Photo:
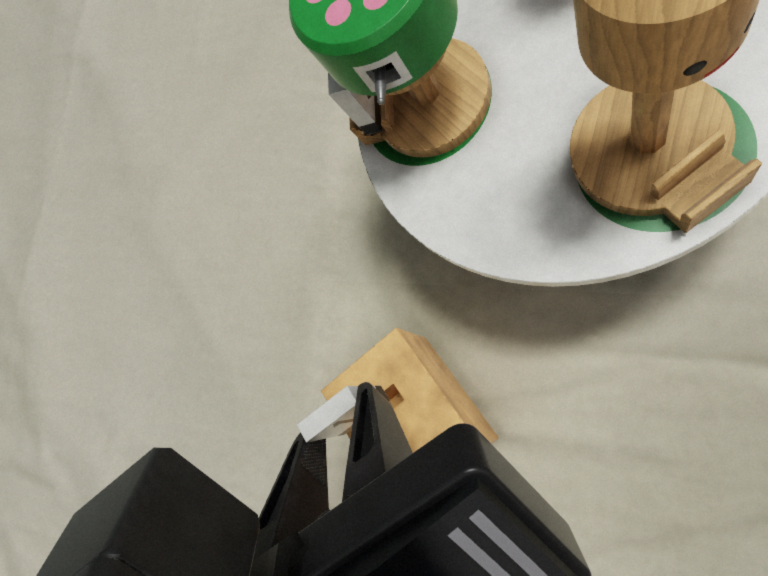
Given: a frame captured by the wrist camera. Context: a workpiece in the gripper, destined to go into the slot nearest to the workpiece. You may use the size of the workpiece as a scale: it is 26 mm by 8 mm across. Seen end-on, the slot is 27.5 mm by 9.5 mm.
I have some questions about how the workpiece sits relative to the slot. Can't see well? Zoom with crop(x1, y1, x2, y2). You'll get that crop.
crop(300, 290, 470, 460)
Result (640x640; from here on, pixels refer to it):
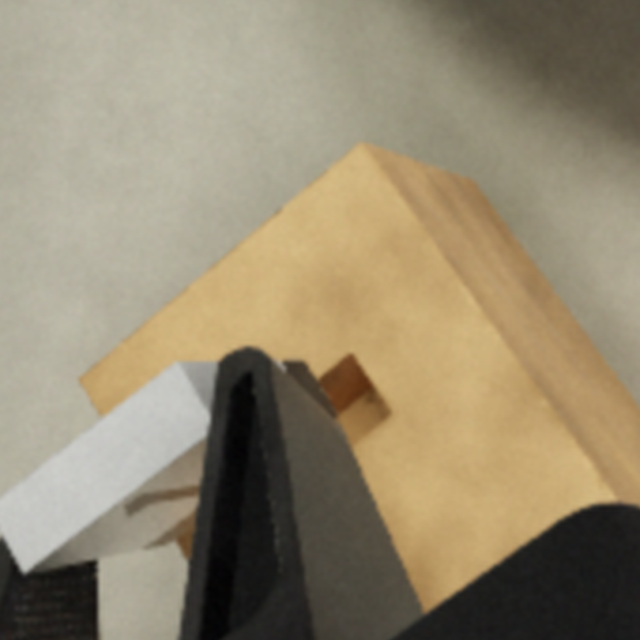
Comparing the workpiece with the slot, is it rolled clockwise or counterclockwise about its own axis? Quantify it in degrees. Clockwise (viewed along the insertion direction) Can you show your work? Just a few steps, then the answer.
Across its leading end, its midline runs from x=224, y=423 to x=259, y=479
Matched to the slot, that would run from x=223, y=423 to x=259, y=479
So it's rolled about 2° clockwise
Answer: clockwise, 2°
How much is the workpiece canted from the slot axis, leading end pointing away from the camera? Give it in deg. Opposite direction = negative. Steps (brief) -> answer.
If it were straight, the workpiece would be seen about 25° from end-on
It's seen about 24° from end-on
Its rear end leans 25 - 24 = 1° towards the camera, so its leading end points away from the camera
Answer: 1
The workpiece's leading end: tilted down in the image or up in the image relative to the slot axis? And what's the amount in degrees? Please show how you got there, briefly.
Leading end at x=241, y=451
30 mm back along its center line: x=122, y=465
If it were straight, that would be at x=116, y=453
The difference has a component of 12.4 px down in the image
At about 10.05 px/mm, that's 12.4 / 10.05 = 1.2 mm
Its rear end leans asin(1.2 / 30) = 2° that way, so its leading end points up in the image
Answer: up, 2°
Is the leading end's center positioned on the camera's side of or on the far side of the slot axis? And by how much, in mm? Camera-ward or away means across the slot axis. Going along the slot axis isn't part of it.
camera's side, 3.6 mm
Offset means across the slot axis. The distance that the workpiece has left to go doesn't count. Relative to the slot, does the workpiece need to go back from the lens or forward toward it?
Back from the lens, 3.6 mm.
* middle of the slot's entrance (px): x=290, y=448
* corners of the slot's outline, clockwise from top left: x=191, y=482, x=351, y=351, x=393, y=413, x=229, y=545
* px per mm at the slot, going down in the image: 8.1
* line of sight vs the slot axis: 24°
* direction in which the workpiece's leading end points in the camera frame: [0.37, 0.16, 0.91]
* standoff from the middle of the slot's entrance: 21.9 mm
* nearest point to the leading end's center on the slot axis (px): x=214, y=449
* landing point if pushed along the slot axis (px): x=316, y=450
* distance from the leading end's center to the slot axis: 3.6 mm
